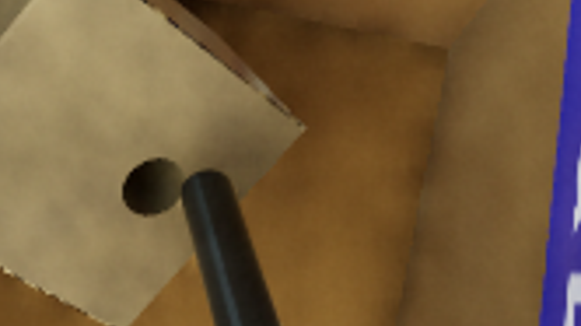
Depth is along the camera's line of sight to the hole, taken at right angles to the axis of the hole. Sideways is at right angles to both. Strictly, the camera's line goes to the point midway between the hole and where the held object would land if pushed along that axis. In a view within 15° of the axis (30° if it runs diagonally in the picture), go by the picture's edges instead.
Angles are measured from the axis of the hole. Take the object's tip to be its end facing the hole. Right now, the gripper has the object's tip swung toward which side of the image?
Right
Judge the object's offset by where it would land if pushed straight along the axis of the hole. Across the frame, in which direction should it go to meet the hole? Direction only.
left
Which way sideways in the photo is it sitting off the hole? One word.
right
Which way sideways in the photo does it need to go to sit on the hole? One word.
left
